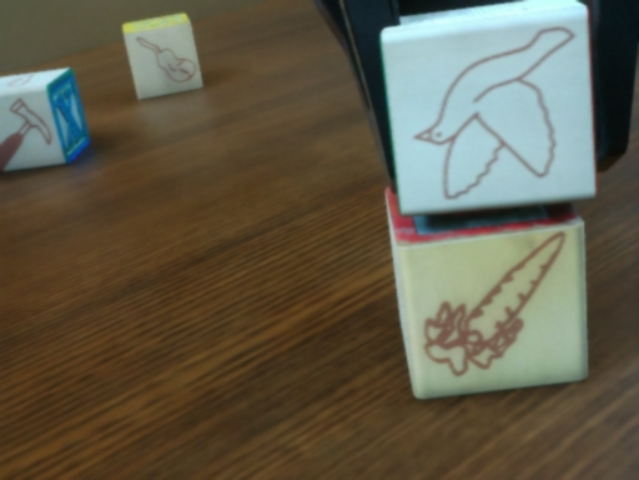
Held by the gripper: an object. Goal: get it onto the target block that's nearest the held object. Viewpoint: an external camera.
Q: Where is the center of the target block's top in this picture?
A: (475, 202)
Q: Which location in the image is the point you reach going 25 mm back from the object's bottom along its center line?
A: (481, 40)
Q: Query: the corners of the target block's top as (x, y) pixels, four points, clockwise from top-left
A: (383, 184), (543, 163), (587, 222), (396, 247)
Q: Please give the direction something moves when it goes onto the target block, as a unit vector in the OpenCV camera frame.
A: [0.14, 0.91, 0.39]
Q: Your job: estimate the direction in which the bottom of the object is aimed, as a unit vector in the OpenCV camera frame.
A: [0.13, 0.95, 0.29]
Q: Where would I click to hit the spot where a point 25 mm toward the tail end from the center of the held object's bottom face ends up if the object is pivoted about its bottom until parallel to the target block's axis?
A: (483, 42)
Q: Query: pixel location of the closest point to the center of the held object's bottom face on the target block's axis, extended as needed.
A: (475, 190)
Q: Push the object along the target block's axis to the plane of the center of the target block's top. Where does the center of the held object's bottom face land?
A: (494, 199)
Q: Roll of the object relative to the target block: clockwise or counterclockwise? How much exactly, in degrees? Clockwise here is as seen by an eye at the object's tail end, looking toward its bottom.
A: clockwise, 7.9°
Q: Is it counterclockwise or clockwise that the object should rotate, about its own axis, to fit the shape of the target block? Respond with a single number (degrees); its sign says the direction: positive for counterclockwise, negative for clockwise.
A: 7.9
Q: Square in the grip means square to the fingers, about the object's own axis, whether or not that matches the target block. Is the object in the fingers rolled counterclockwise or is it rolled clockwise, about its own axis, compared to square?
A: clockwise
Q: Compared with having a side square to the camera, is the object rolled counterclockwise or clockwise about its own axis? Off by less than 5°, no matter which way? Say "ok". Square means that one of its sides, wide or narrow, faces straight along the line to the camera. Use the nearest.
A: ok
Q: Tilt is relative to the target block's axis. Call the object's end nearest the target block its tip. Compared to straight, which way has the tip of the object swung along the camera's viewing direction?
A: Toward the camera
